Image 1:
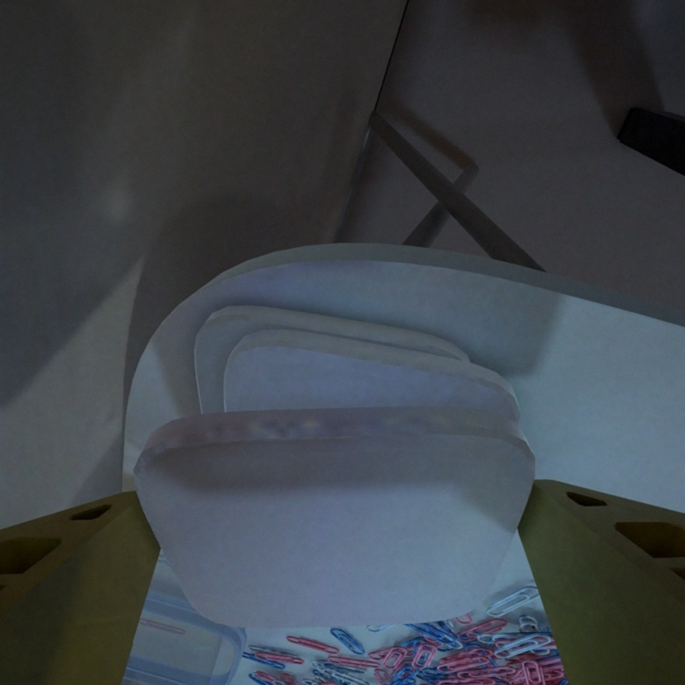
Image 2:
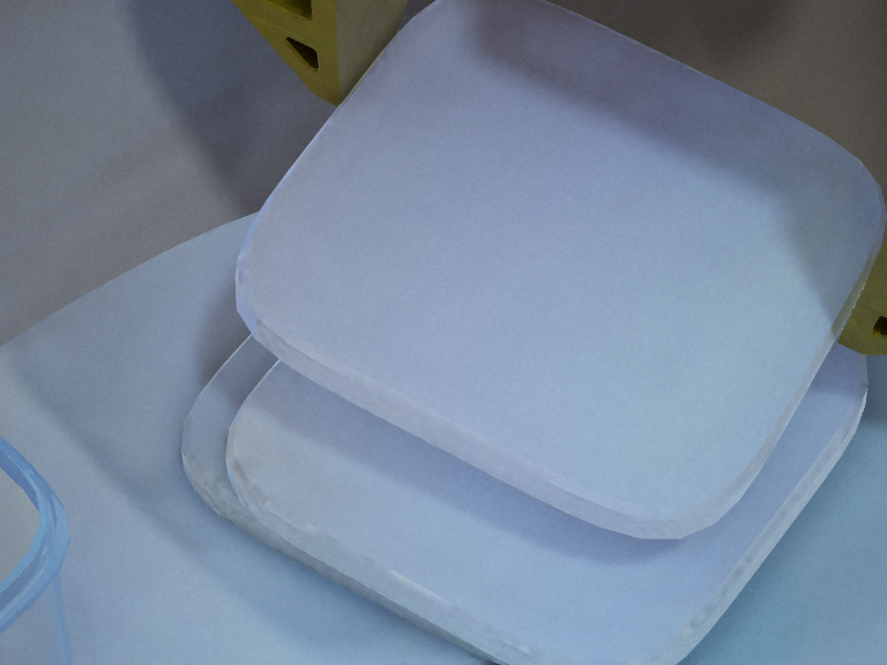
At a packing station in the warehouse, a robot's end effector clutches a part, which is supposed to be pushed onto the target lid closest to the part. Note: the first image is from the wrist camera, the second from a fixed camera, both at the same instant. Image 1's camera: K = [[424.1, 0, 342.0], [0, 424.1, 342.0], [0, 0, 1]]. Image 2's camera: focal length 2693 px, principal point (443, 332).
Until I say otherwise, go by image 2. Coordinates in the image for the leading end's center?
(565, 256)

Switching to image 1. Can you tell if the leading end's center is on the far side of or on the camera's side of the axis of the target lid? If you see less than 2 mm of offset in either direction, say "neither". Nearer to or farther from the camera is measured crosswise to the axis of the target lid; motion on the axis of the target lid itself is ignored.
camera's side

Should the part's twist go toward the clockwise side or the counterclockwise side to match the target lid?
clockwise

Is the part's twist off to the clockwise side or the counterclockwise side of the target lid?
counterclockwise

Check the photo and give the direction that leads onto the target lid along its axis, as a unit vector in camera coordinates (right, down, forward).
[0.15, -0.57, 0.80]

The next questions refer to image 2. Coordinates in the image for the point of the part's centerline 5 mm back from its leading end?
(571, 234)

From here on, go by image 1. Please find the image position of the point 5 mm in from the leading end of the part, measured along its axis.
(338, 549)

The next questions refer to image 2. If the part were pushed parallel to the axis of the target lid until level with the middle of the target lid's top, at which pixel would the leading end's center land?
(563, 368)

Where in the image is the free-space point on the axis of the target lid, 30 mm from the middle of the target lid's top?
(551, 266)

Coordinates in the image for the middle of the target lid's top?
(549, 401)

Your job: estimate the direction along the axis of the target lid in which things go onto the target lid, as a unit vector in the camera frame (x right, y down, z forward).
[0.02, 0.66, 0.75]

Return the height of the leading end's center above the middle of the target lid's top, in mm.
25

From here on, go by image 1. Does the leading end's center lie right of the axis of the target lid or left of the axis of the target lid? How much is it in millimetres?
2 mm left

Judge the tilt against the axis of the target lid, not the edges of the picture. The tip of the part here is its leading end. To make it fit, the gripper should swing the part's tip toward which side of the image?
Right

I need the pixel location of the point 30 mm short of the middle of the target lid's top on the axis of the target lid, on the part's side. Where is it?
(339, 564)

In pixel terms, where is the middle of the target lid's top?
(355, 463)

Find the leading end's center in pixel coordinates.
(338, 529)

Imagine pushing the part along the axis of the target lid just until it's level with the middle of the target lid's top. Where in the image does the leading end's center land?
(352, 448)

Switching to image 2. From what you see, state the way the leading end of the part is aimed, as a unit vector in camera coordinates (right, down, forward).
[-0.13, 0.59, 0.80]

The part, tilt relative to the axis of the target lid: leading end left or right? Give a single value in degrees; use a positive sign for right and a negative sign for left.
-9

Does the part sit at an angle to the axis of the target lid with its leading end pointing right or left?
left
